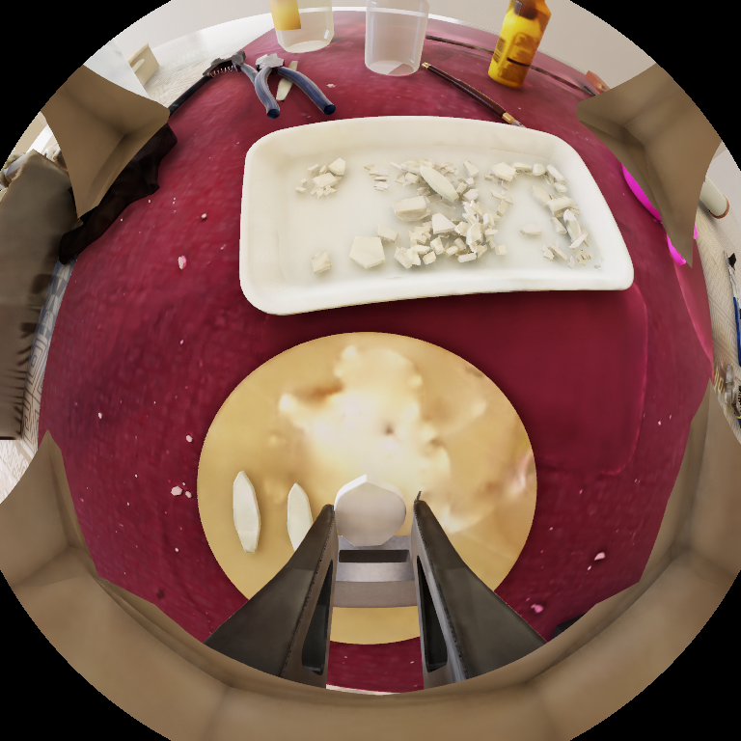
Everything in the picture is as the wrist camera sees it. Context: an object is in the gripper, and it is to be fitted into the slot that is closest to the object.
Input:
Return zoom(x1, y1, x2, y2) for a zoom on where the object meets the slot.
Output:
zoom(290, 410, 450, 570)
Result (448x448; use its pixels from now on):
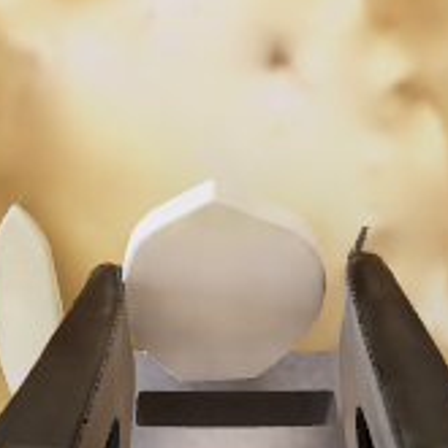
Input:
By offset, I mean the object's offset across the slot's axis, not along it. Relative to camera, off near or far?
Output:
Far
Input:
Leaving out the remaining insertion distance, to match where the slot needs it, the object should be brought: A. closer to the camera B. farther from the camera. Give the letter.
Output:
A
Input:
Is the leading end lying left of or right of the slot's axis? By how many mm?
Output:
3.3 mm left
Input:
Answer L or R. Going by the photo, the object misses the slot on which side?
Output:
L
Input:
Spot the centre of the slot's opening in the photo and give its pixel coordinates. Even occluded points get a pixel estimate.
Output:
(236, 409)
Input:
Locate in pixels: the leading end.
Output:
(216, 373)
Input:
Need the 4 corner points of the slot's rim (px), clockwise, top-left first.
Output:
(137, 388), (334, 388), (338, 424), (134, 426)
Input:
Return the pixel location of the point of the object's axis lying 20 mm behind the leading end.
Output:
(219, 298)
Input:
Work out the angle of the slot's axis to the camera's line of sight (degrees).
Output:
28
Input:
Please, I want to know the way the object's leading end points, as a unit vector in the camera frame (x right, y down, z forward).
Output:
[-0.03, 0.90, 0.43]
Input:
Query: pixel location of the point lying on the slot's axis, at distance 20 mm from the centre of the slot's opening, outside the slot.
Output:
(243, 337)
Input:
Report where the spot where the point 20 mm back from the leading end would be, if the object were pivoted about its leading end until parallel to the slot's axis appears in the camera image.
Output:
(220, 296)
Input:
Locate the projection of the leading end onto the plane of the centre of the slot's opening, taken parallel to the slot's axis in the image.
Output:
(215, 379)
